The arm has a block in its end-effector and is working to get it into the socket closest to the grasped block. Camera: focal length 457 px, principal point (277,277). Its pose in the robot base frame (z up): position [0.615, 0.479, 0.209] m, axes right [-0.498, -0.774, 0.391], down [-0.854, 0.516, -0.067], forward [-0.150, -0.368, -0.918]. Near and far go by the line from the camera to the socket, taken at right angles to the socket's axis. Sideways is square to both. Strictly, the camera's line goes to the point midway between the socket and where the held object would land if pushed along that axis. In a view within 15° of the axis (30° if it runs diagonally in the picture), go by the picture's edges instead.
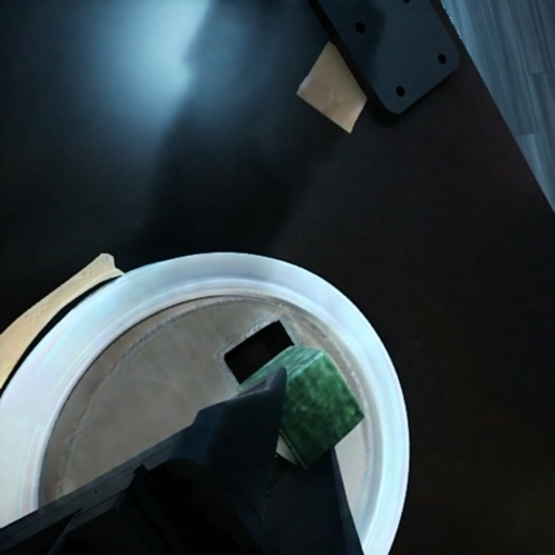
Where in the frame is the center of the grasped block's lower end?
(282,396)
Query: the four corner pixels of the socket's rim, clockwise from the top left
(221,356), (283,312), (322,378), (264,425)
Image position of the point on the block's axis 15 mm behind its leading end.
(298,402)
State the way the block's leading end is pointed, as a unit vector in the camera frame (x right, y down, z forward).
[-0.38, 0.09, 0.92]
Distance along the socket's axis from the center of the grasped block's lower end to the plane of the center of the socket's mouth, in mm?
22 mm
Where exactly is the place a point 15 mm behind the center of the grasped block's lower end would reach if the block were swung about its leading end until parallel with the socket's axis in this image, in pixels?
(298,403)
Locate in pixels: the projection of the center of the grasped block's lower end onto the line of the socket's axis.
(295,373)
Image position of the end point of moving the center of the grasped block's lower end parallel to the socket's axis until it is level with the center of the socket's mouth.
(262,387)
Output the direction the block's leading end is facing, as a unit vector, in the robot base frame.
[-0.02, 0.00, -1.00]
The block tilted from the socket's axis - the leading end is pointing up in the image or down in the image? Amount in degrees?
0.8° down
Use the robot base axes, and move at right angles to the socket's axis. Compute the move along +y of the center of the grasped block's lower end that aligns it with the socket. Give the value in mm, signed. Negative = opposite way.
-9
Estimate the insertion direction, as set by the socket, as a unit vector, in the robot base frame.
[0.00, 0.00, -1.00]
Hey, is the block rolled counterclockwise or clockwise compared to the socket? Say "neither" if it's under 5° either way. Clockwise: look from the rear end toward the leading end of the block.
neither
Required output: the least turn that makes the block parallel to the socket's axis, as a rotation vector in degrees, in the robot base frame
[0, -1, 0]
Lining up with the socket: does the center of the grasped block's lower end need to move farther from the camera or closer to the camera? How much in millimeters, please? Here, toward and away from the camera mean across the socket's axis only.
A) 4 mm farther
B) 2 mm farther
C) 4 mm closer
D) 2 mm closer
B
